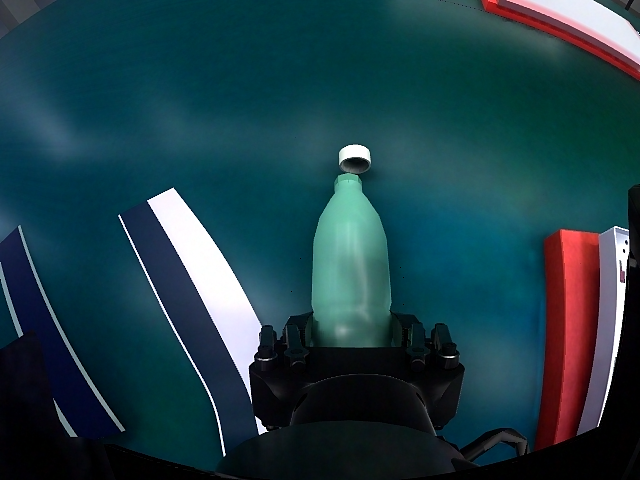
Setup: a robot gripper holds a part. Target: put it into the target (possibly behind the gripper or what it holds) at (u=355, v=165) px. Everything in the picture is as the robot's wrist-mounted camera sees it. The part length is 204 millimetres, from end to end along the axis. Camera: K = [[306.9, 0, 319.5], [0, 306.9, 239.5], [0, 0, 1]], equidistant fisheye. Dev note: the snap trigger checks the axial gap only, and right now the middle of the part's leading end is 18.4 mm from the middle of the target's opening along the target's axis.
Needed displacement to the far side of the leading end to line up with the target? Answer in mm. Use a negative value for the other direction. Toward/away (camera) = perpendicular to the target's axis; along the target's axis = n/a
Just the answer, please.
+1.6
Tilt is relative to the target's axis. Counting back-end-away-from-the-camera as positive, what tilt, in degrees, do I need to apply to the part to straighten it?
9 degrees
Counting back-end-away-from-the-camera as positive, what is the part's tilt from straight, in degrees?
-9 degrees
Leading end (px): (347, 181)
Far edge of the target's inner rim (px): (355, 172)
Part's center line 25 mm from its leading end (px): (348, 203)
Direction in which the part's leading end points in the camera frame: [0.02, -0.88, 0.47]
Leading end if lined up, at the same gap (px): (356, 182)
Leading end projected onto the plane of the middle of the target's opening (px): (347, 165)
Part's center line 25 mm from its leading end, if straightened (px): (348, 205)
